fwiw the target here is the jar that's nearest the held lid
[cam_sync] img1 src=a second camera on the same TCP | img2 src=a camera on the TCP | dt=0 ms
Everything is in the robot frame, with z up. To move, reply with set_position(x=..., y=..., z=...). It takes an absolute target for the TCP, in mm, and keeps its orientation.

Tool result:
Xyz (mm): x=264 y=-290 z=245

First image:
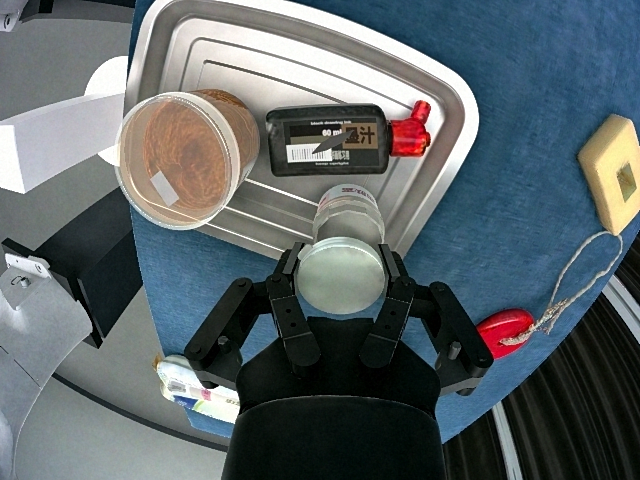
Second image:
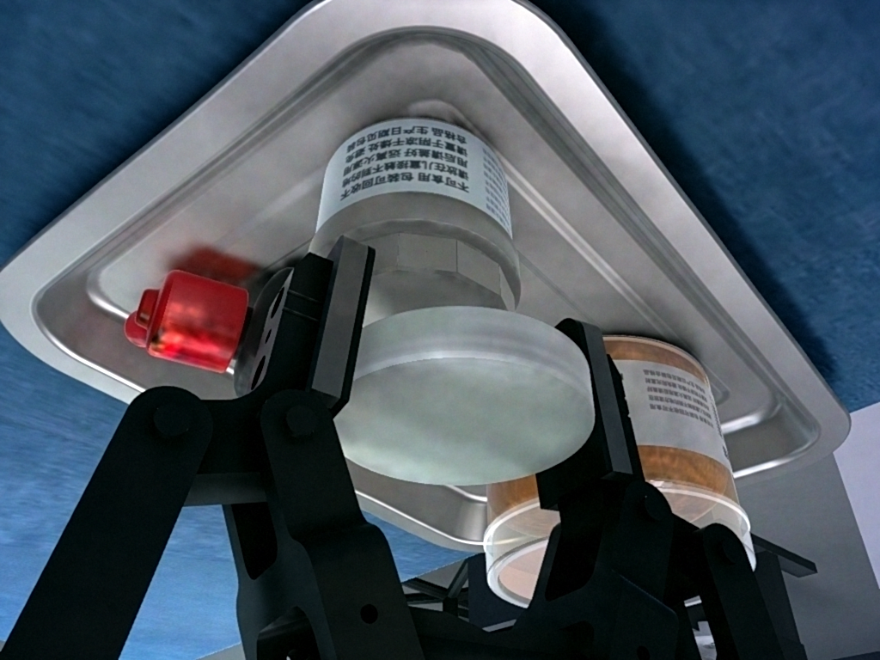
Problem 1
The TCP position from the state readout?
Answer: x=264 y=-290 z=245
